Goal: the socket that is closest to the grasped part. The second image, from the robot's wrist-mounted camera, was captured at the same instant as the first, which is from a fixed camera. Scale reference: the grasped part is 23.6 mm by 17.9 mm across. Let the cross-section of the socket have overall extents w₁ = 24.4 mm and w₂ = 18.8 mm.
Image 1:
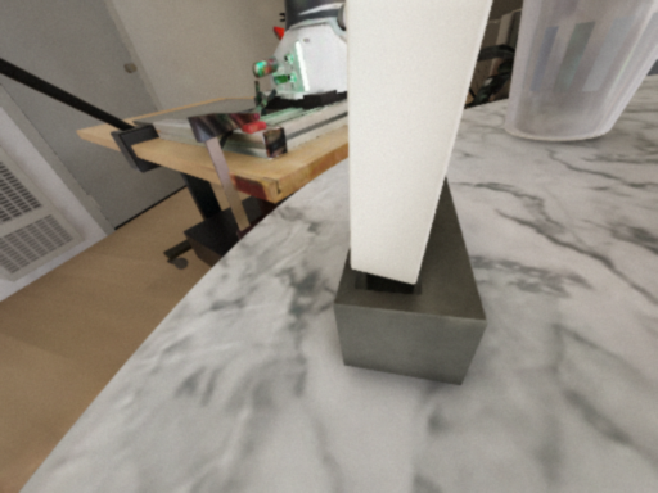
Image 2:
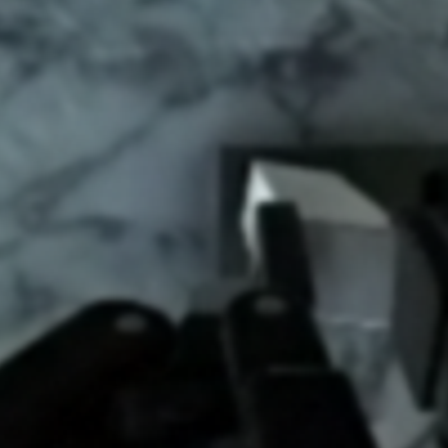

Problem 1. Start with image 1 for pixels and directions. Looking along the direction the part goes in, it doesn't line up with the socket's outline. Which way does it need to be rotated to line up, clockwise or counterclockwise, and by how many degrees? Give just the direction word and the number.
counterclockwise 9.2

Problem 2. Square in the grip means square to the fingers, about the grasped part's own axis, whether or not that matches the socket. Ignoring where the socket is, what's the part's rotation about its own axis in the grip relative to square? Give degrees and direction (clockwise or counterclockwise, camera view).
7.5° clockwise

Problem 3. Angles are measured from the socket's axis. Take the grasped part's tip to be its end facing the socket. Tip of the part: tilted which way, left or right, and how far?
4.3° to the left

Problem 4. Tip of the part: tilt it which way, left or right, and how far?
4.3° to the right

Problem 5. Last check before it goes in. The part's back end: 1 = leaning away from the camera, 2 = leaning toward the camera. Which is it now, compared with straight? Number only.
2

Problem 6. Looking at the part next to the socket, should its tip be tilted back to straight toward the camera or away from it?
Its tip should be tilted back toward the camera.
